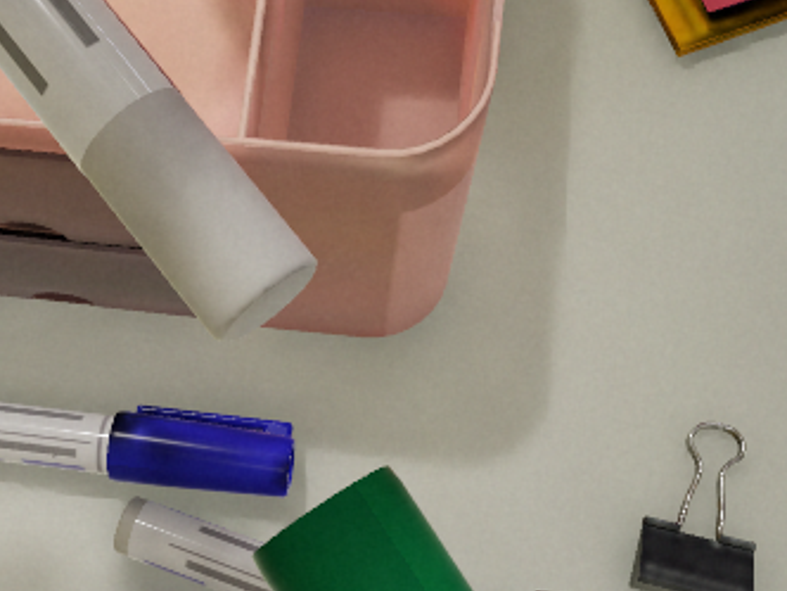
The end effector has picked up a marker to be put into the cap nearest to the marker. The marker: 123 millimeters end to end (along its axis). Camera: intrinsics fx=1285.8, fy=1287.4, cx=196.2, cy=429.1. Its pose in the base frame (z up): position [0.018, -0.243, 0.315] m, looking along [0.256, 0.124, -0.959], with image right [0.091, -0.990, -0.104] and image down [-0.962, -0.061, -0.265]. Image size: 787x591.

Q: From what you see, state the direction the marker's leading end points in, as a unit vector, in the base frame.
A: [-0.74, -0.67, -0.11]
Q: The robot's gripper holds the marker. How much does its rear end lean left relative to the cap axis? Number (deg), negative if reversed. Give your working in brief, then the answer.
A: Leading end at (269, 305)
30 mm back along its center line: (99, 92)
If it were straight, that would be at (116, 82)
The difference has a component of 20.0 px left
At about 9.3 px/mm, that's 20.0 / 9.3 = 2.2 mm
Its rear end leans asin(2.2 / 30) = 4° that way, so its leading end points right
Answer: 4
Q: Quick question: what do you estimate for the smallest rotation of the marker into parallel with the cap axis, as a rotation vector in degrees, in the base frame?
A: [0, 1, -4]
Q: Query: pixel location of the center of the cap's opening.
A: (320, 511)
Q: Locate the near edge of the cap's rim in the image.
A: (314, 508)
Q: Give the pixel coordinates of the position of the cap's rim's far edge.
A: (325, 515)
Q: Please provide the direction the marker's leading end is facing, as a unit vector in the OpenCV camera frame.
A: [0.60, 0.78, -0.17]
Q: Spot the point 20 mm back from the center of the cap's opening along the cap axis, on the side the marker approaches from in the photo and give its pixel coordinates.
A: (207, 344)
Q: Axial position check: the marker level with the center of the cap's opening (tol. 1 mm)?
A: no
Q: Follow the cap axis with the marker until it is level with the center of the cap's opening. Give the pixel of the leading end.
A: (385, 474)
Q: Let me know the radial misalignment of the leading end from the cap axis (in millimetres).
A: 9.9
